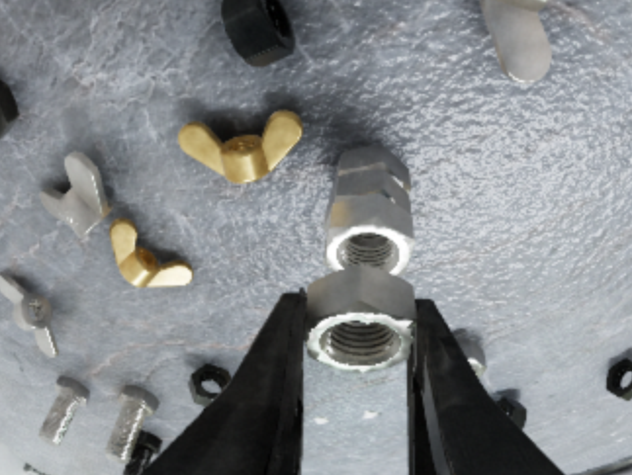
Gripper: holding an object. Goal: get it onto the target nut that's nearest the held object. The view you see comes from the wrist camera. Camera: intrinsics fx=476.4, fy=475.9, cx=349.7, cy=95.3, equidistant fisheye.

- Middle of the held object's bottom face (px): (360, 301)
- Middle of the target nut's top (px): (367, 255)
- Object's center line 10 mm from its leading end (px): (360, 334)
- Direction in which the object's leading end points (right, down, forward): [0.02, -0.40, 0.92]
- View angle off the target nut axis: 43.0°
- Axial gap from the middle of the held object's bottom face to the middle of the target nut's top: 21 mm
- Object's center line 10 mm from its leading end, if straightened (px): (359, 334)
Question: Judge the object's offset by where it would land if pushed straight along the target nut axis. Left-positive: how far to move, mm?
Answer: -1 mm
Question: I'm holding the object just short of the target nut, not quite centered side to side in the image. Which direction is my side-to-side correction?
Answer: Rightward.
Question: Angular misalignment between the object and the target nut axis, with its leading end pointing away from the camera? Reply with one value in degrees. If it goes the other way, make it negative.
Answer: 0.0
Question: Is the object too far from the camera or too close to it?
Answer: Too close to the camera, by 5 mm.
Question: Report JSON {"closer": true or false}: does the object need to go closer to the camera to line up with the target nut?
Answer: {"closer": false}
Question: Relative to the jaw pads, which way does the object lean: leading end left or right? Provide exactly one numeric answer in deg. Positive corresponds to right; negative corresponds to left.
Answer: -0.1
